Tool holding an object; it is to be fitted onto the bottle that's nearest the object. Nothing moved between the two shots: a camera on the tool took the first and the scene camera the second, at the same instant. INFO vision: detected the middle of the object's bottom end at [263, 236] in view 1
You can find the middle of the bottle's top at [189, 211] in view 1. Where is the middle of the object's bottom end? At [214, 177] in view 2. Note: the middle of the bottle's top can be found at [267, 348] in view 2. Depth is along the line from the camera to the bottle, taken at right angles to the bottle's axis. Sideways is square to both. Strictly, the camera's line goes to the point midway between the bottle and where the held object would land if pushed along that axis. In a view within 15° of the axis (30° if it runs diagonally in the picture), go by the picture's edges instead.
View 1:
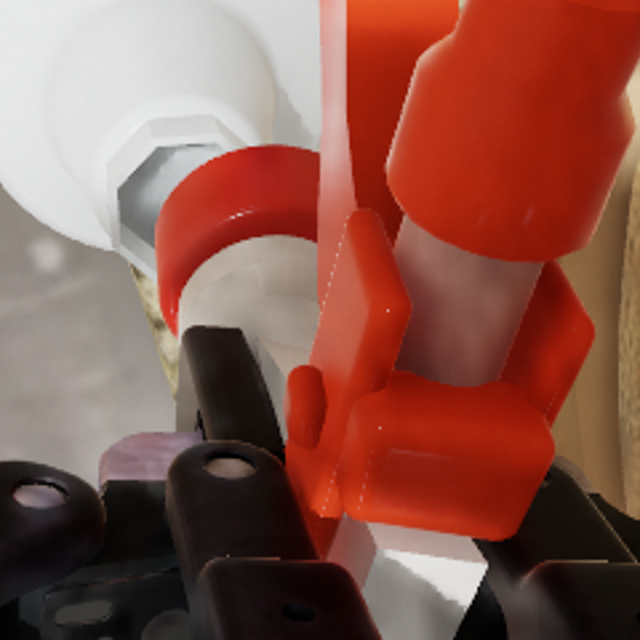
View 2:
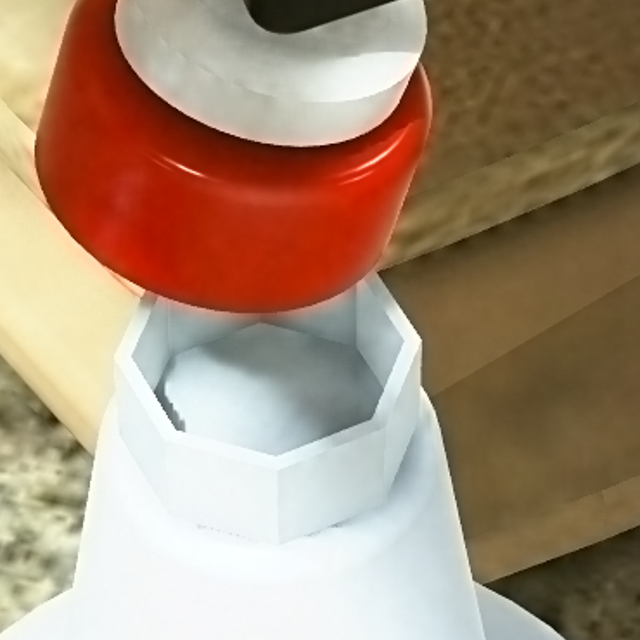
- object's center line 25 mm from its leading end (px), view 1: [282, 343]
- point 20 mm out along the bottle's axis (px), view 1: [201, 258]
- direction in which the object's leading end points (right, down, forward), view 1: [0.04, -0.61, 0.79]
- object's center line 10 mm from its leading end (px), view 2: [240, 98]
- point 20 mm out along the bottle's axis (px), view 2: [264, 204]
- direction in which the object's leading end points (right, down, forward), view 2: [-0.17, 0.66, 0.74]
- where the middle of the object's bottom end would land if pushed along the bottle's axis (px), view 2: [217, 272]
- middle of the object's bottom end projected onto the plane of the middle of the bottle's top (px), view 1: [251, 206]
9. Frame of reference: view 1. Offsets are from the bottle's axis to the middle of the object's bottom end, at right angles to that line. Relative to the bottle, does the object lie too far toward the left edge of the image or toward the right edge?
It lies too far toward the right edge.
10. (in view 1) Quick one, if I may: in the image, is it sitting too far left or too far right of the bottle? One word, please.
right
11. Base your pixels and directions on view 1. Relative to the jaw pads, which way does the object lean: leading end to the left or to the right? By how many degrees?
1° right
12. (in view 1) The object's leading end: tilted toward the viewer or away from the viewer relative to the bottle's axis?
toward
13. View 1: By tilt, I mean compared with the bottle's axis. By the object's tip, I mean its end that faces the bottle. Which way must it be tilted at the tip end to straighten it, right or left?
left
